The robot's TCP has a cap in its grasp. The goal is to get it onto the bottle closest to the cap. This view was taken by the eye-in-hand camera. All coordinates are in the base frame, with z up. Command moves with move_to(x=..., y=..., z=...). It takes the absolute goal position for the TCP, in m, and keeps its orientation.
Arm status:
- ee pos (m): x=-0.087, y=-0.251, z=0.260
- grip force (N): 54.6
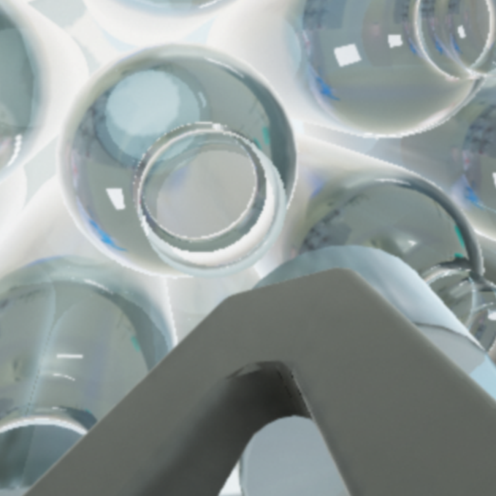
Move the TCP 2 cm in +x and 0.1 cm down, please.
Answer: move_to(x=-0.067, y=-0.251, z=0.259)
